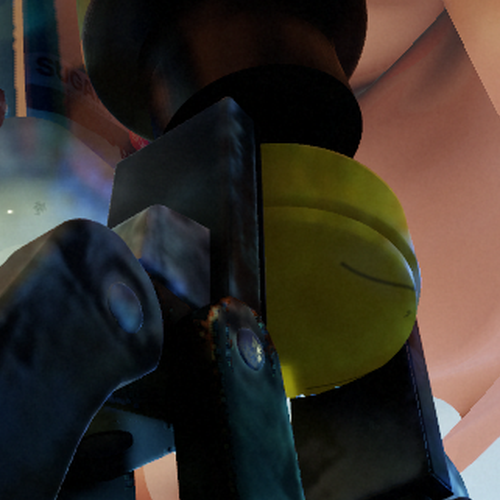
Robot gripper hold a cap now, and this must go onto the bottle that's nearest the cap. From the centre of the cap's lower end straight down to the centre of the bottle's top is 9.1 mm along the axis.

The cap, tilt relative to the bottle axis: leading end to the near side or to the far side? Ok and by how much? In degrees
far side, 6.2 degrees
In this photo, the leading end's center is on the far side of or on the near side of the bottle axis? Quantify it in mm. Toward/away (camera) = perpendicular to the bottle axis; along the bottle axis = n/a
far side, 11.8 mm
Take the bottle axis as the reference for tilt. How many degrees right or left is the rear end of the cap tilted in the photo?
10.7° left.
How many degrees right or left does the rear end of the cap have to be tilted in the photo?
10.7° right.
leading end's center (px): [277, 242]
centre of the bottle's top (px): [262, 146]
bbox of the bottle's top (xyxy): [159, 63, 362, 218]
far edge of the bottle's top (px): [282, 211]
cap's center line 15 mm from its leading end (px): [279, 321]
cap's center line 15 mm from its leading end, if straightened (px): [301, 323]
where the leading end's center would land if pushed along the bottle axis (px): [264, 200]
